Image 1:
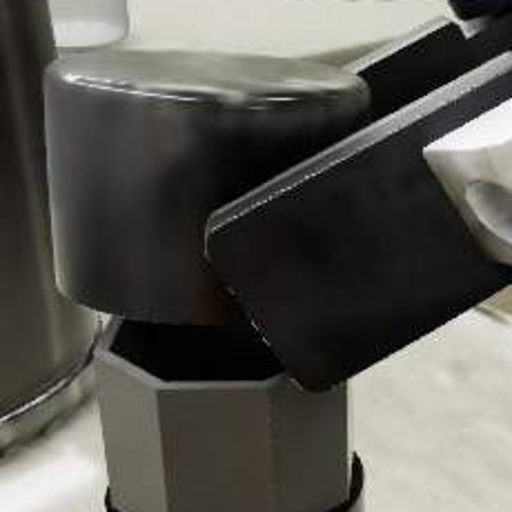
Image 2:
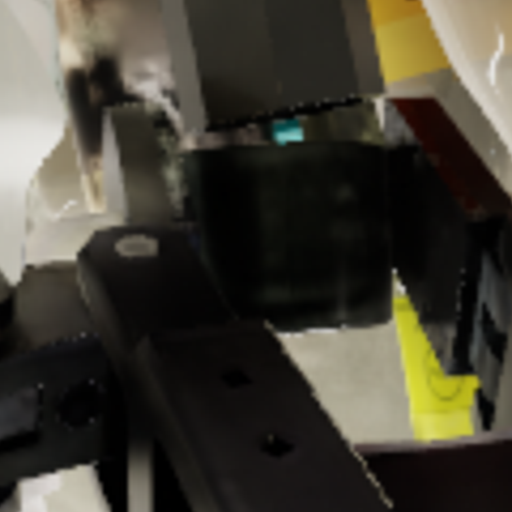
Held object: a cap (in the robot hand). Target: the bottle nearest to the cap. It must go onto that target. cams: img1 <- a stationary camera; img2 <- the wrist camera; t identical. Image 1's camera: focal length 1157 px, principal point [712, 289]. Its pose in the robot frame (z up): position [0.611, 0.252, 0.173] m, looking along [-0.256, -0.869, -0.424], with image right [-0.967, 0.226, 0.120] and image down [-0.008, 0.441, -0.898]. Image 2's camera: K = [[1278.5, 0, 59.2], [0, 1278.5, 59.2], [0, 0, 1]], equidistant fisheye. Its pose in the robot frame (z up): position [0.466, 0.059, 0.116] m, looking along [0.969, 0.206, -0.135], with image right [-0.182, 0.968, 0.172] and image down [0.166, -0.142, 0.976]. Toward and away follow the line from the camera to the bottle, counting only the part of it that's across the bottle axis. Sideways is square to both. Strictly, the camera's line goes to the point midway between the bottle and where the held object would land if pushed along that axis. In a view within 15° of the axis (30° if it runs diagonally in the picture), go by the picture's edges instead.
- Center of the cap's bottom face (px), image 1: [221, 278]
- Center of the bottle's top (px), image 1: [230, 329]
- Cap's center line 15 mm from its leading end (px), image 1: [218, 152]
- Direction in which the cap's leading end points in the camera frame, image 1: [-0.11, 0.95, 0.30]
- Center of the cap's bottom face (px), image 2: [266, 155]
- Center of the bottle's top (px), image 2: [285, 115]
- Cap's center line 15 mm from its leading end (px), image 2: [272, 264]
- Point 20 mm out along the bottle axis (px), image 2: [311, 257]
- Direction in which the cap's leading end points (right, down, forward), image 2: [-0.04, -0.98, 0.18]
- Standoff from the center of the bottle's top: 4.9 mm
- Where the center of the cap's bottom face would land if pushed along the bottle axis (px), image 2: [259, 120]
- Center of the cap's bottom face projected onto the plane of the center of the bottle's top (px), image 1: [223, 315]
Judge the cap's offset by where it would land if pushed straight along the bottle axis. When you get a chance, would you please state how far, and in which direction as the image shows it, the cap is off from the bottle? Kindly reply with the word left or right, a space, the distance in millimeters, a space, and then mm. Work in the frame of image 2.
left 3.7 mm
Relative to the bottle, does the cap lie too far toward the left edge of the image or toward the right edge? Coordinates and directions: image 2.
It lies too far toward the left edge.
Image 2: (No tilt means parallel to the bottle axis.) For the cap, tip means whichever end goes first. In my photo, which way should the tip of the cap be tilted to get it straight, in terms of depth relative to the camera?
Toward the camera
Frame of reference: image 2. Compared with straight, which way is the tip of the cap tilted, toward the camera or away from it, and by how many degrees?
Away from the camera, 4°
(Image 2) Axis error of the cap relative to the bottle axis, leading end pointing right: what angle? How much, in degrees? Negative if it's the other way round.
7
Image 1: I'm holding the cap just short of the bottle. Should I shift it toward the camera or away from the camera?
I should shift it toward the camera.
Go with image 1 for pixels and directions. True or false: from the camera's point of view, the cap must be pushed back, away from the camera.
False
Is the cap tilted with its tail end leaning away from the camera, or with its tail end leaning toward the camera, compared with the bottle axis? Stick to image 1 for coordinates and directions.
Away
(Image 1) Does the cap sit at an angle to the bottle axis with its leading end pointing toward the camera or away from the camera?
Toward
